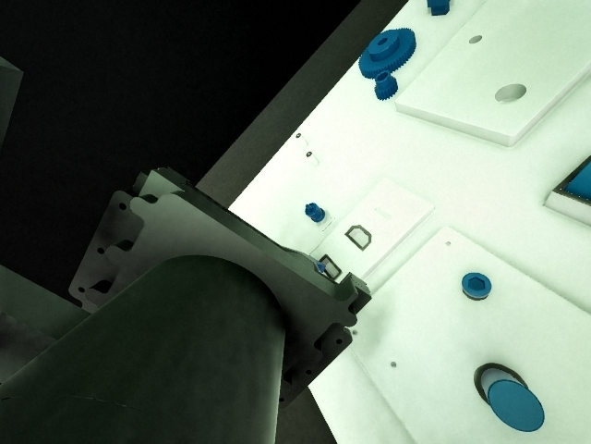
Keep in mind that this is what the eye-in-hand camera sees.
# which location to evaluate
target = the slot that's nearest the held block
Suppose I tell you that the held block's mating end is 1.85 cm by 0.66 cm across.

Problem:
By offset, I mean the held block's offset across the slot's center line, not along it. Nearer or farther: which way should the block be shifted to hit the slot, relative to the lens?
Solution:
Nearer

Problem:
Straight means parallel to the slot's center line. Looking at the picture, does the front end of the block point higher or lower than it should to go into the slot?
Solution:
higher

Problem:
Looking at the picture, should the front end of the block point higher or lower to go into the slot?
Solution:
lower

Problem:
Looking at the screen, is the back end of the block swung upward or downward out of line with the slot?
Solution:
downward

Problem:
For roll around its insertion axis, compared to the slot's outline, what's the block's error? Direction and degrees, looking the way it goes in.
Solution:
Counterclockwise 15°
